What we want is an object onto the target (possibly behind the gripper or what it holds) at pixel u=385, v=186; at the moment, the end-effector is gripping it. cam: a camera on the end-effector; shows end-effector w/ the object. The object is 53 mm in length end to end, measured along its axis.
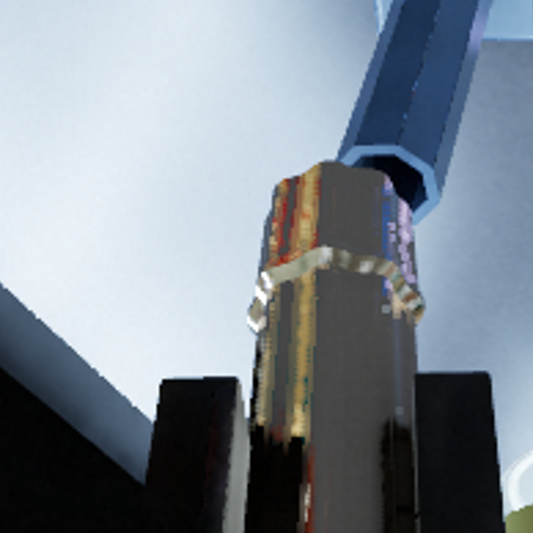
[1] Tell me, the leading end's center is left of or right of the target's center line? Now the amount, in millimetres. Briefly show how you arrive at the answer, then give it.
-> Leading end at (337, 220), target at (385, 186)
Gap along the axis ≈ 9.7 mm
Pushed straight on, it lands at (355, 166)
Its miss has a component of 34.4 px left
Scale that way ≈ 8.39 px/mm
Offset = 34.4 / 8.39 = 4.1 mm
Final answer: 4.1 mm left
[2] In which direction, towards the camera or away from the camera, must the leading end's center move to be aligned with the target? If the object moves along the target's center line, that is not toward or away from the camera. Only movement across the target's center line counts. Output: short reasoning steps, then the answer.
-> Leading end at (337, 220), target at (385, 186)
Gap along the axis ≈ 9.7 mm
Pushed straight on, it lands at (355, 166)
Its miss has a component of 10.2 px towards the camera
Scale that way ≈ 6.32 px/mm
Offset = 10.2 / 6.32 = 1.6 mm
Final answer: Away
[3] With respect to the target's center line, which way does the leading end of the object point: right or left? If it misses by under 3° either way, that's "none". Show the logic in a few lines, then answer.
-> Leading end at (337, 220)
30 mm back along its center line: (333, 413)
If it were straight, that would be at (269, 422)
The difference has a component of 58.6 px right
At about 10.31 px/mm, that's 58.6 / 10.31 = 5.7 mm
Its back end leans asin(5.7 / 30) = 11° that way, so its leading end points left
Final answer: Left
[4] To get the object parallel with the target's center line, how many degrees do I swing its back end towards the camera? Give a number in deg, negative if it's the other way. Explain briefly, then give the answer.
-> If it were straight, the object would be seen about 44° from end-on
It's seen about 38° from end-on
Its back end leans 44 - 38 = 6° towards the camera, so its leading end points away from the camera
Final answer: -6
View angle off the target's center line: 42°
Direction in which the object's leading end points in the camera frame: [0.01, -0.68, 0.74]
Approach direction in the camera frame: [0.22, -0.71, 0.67]
